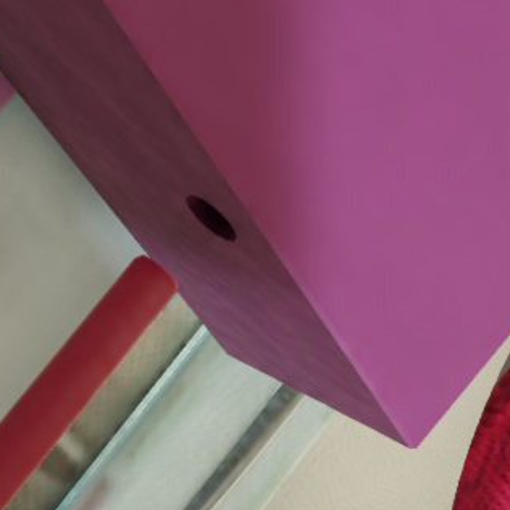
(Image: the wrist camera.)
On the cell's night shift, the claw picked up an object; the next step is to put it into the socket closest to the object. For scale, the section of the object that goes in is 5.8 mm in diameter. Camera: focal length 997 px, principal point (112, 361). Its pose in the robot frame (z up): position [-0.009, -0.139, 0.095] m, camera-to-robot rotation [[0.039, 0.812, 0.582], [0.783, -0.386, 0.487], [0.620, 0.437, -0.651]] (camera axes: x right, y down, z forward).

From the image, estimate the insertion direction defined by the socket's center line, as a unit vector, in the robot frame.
[-0.50, 0.87, 0.00]
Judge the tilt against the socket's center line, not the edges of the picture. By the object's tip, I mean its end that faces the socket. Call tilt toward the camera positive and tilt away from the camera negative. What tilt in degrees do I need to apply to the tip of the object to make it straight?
-7°
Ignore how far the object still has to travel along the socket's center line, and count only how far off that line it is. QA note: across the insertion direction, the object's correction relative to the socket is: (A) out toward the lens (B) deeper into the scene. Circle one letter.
A
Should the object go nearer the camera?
Yes
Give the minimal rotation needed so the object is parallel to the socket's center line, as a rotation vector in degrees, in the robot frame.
[-2, -1, -8]
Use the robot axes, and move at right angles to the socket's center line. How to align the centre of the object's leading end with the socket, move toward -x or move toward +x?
-x
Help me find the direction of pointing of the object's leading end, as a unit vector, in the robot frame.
[-0.61, 0.79, 0.05]
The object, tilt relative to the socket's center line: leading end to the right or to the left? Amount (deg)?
Left, 3 degrees
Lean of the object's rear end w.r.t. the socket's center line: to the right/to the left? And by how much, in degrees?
Right, 3 degrees
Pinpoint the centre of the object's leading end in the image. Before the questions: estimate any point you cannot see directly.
(160, 269)
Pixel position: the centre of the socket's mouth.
(210, 218)
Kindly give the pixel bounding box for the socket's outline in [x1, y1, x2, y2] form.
[185, 195, 236, 241]
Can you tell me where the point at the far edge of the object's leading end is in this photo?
(158, 271)
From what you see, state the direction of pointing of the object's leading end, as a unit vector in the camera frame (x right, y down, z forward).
[0.63, -0.78, 0.00]
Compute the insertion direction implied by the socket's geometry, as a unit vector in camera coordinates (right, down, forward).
[0.66, -0.74, 0.13]
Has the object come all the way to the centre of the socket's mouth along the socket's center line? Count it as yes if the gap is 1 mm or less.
No
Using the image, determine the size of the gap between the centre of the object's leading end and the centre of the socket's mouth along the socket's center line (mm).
6.4 mm
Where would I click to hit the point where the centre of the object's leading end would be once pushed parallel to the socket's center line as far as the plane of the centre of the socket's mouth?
(202, 223)
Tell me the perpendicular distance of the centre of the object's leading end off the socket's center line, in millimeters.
3.1 mm
